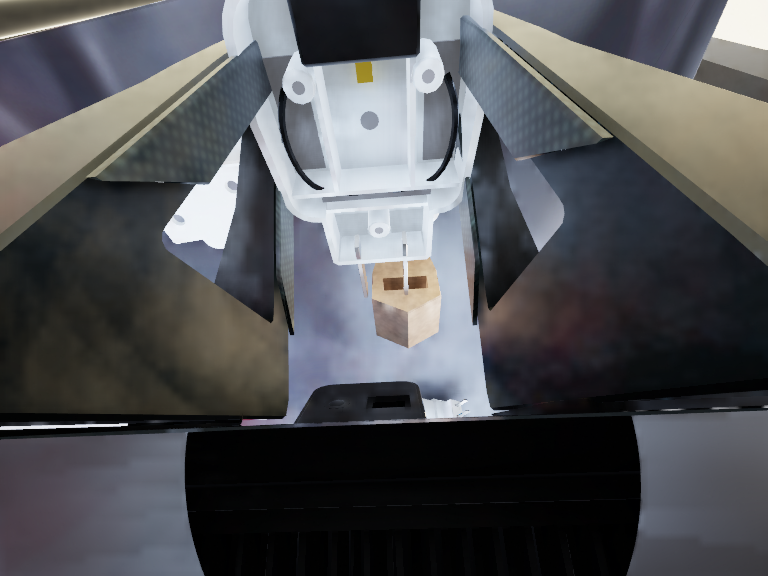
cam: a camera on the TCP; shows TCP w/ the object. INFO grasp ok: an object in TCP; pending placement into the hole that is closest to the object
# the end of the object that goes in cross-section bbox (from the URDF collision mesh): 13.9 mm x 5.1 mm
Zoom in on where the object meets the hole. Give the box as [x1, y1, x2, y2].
[270, 130, 500, 360]
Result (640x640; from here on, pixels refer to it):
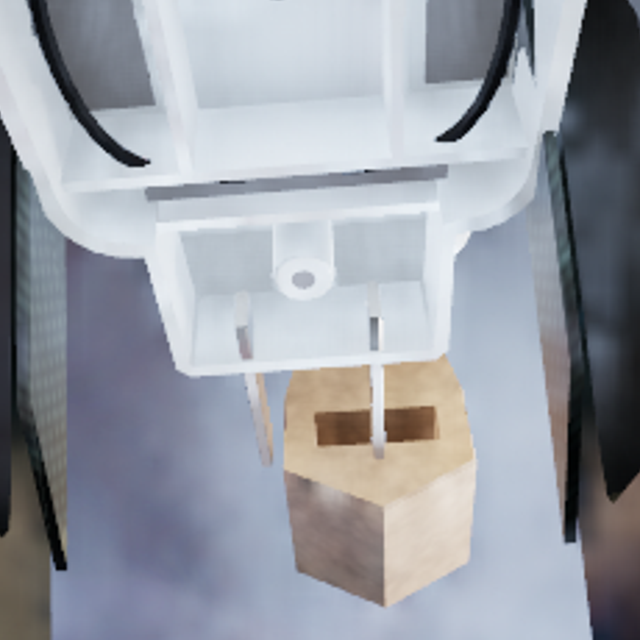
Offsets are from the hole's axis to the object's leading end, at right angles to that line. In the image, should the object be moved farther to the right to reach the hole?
Yes
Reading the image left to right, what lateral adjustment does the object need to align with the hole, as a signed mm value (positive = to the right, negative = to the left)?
+6 mm
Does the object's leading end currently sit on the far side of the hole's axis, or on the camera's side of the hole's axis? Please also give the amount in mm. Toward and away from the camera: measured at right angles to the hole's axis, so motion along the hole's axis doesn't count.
4 mm to the camera's side
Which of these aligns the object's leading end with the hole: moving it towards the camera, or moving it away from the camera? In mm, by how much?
4 mm away
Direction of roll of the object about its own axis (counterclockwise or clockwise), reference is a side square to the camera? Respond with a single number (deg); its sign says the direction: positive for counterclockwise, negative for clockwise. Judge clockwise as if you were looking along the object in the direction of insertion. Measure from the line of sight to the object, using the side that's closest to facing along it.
-2.9
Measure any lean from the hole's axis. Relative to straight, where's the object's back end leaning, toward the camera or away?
It's leaning toward the camera.
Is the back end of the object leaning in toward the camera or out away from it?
toward
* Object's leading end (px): [322, 446]
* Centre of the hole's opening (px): [376, 426]
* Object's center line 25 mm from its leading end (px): [305, 282]
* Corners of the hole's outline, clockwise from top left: [313, 412], [435, 405], [441, 439], [314, 447]
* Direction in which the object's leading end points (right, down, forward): [0.07, 0.61, 0.79]
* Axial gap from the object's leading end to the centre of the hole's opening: 1 mm
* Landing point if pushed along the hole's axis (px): [323, 452]
